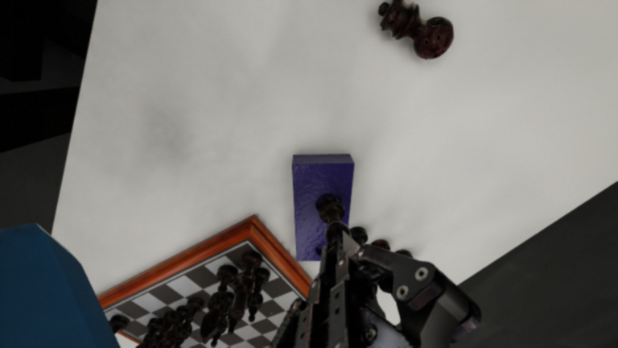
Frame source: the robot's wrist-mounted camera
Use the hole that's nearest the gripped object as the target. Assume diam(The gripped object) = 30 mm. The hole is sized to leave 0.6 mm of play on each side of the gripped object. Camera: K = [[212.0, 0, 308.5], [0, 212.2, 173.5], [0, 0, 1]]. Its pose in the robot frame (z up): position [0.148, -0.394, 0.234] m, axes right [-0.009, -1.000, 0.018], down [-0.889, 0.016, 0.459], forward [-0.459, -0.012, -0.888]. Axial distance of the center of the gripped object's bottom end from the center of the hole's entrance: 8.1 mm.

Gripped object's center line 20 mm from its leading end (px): [333, 218]
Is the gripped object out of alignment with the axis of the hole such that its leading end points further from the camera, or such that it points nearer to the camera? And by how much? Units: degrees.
5° further
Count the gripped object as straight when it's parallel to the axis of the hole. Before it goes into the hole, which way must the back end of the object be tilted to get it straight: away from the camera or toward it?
The back end must be tilted 5° away from the camera.
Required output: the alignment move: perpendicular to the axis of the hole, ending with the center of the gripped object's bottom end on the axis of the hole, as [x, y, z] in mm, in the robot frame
[0.7, 1.8, 0.0]
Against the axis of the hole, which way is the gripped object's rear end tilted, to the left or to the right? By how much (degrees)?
2° right
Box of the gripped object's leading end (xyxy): [317, 197, 343, 219]
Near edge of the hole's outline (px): [326, 193]
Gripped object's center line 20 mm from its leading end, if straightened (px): [333, 220]
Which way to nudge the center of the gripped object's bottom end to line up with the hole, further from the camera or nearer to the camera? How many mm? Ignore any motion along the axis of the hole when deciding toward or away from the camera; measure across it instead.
1.0 mm nearer
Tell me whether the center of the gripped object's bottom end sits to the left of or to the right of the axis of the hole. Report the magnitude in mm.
1.7 mm right
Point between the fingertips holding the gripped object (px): [340, 247]
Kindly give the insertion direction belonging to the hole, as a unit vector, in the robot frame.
[0.00, 0.00, -1.00]
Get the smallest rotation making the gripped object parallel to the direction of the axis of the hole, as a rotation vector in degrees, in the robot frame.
[-1, -5, 0]
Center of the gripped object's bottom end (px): [330, 208]
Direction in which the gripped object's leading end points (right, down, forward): [-0.03, -0.37, 0.93]
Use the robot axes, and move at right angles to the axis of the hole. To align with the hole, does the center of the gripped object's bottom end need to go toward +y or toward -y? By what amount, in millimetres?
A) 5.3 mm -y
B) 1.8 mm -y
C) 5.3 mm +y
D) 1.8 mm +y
D
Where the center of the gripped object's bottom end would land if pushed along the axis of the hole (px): [330, 204]
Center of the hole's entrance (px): [328, 204]
